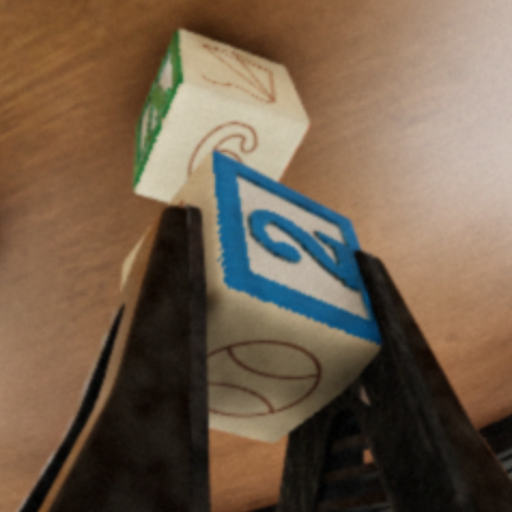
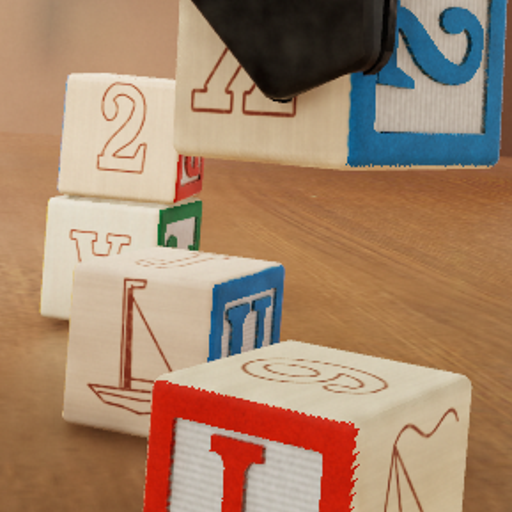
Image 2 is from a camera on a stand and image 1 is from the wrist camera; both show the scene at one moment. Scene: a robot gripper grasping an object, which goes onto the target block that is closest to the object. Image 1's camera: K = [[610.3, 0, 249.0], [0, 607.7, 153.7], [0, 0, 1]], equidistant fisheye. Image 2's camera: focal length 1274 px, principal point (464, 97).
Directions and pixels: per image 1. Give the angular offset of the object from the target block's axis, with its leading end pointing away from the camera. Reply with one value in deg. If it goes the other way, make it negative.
-2
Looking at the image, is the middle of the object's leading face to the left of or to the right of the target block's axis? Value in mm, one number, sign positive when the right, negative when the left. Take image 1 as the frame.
0
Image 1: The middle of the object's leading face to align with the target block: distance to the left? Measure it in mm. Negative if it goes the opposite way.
0
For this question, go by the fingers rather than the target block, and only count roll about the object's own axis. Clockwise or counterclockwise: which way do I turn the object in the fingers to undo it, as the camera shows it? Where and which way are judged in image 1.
counterclockwise
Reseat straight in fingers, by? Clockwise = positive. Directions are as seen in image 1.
-12°
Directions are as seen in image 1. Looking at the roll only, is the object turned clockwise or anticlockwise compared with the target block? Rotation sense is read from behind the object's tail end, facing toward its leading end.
clockwise
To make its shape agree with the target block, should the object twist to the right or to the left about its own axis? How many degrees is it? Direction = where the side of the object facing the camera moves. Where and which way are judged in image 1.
left, 11°
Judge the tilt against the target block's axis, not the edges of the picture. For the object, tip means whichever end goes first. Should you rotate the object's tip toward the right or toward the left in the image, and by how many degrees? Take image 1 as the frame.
Toward the left, 2°
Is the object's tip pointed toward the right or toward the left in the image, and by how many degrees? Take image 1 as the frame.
Toward the right, 2°
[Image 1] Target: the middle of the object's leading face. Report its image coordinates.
(235, 241)
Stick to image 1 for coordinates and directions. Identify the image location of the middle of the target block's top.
(220, 160)
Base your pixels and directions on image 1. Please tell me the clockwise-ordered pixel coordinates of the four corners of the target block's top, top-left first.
(180, 77), (313, 123), (254, 229), (130, 194)
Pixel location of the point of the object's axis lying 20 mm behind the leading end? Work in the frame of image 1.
(246, 328)
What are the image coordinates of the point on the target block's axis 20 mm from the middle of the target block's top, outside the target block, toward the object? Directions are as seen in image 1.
(230, 217)
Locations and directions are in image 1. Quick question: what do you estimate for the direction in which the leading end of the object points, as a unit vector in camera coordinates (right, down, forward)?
[-0.10, -0.56, 0.82]
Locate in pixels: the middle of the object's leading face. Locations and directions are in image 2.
(338, 162)
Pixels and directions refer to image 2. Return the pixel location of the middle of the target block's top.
(319, 374)
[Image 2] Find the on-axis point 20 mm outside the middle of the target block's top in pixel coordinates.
(331, 217)
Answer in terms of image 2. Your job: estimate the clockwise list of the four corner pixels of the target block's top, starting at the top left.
(148, 374), (288, 336), (476, 374), (359, 422)
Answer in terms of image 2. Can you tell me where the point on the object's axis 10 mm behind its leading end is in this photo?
(342, 83)
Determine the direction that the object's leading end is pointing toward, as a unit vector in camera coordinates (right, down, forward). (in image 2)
[-0.05, 1.00, -0.01]
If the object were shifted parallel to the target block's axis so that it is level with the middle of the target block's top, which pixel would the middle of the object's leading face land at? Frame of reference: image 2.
(321, 375)
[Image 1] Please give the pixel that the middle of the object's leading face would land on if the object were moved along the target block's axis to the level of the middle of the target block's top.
(221, 158)
